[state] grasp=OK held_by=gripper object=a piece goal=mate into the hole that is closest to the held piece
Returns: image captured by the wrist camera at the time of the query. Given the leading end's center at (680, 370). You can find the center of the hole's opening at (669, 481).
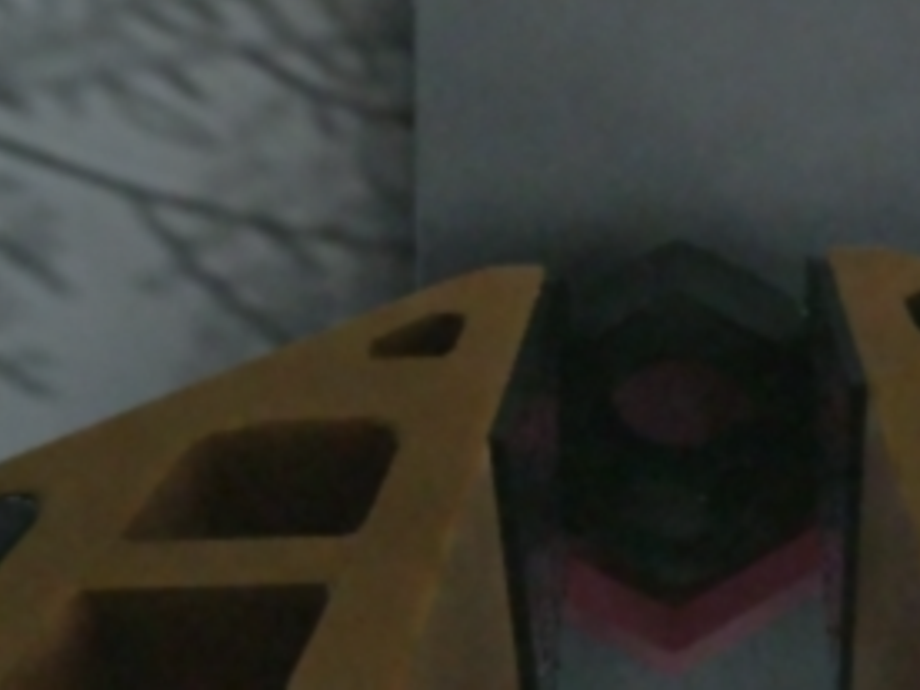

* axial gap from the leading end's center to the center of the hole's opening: 1.2 mm
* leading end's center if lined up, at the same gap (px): (668, 488)
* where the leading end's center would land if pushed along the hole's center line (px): (680, 364)
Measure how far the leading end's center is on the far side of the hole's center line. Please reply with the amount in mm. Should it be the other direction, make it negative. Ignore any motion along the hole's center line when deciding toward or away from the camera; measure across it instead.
-8.4
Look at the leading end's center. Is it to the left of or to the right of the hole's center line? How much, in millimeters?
0.4 mm right
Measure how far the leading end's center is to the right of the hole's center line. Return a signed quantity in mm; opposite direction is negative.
0.4
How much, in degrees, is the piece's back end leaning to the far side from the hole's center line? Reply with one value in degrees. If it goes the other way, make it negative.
7
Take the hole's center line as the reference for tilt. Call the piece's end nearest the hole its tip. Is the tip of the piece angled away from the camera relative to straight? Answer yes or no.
no
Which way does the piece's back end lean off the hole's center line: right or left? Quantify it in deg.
1 degree right
